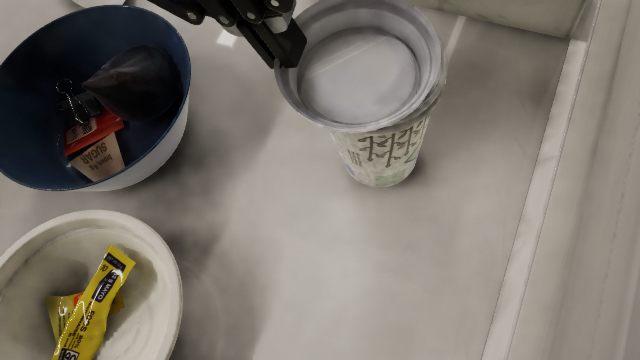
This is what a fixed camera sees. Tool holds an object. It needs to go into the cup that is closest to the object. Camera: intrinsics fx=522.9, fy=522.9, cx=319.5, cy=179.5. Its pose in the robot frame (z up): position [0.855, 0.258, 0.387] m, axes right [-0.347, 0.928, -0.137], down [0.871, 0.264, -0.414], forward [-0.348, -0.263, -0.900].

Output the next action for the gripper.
Move the object 10 mm right and 18 mm farther from the camera. Then push it straight in.

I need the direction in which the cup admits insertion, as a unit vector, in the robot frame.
[0.00, 0.00, -1.00]

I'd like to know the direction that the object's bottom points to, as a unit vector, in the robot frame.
[-0.02, -0.01, -1.00]

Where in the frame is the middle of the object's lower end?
(358, 77)

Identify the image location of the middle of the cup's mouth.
(373, 63)

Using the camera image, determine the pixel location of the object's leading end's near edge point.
(363, 132)

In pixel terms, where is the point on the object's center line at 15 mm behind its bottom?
(356, 61)

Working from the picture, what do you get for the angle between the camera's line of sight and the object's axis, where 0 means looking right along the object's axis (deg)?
35

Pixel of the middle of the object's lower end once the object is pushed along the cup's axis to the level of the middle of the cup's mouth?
(359, 88)

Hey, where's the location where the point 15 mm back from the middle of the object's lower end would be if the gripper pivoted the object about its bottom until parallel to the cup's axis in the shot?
(356, 61)
